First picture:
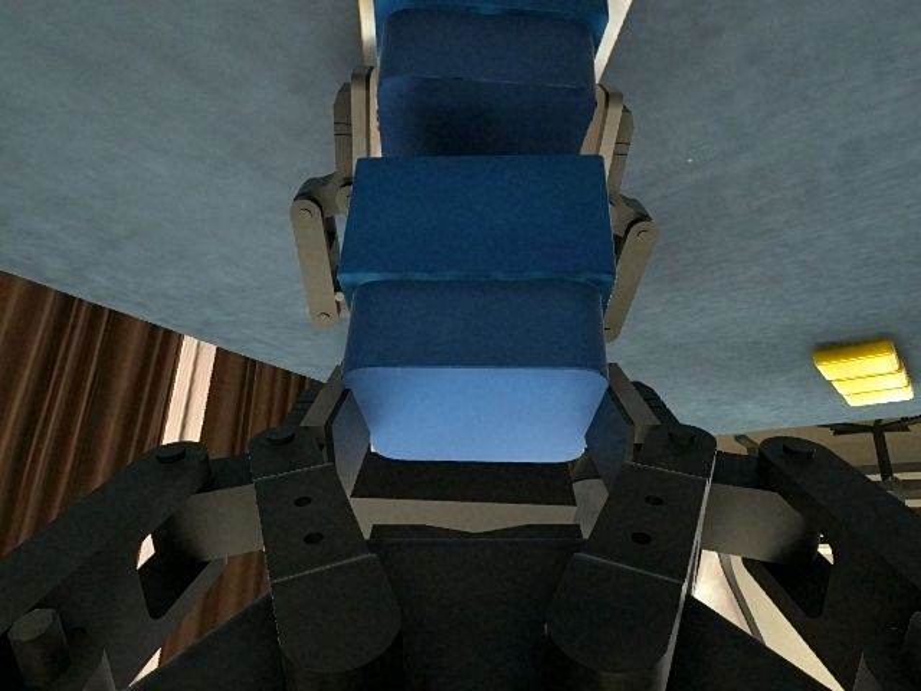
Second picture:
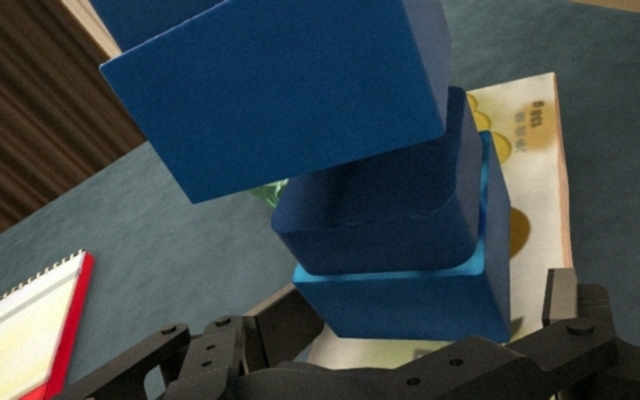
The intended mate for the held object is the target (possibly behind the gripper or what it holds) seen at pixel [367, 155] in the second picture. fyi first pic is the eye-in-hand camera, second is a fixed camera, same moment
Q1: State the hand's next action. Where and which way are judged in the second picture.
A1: Tilt the held object's rear end 4° left and 9° closer to the camera, pivoting on its leading end. Turn it 6° clockwise, as seen from its rear end. Move the held object 3.2 mm right and 8.5 mm farther from the camera. Then slide it straight on.
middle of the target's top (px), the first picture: [479, 154]
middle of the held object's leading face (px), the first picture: [480, 237]
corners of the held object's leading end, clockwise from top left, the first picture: [354, 156], [605, 154], [574, 298], [390, 297]
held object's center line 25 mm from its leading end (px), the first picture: [478, 307]
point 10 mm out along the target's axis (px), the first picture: [479, 183]
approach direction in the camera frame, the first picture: [0.03, -0.94, 0.35]
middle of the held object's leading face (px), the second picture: [332, 113]
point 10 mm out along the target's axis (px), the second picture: [354, 130]
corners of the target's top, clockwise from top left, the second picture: [314, 120], [468, 79], [453, 212], [261, 234]
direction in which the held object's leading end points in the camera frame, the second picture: [0.41, 0.79, 0.45]
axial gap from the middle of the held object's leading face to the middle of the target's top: 23.0 mm
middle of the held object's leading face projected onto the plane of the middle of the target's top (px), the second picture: [365, 173]
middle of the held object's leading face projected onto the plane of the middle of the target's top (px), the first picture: [481, 173]
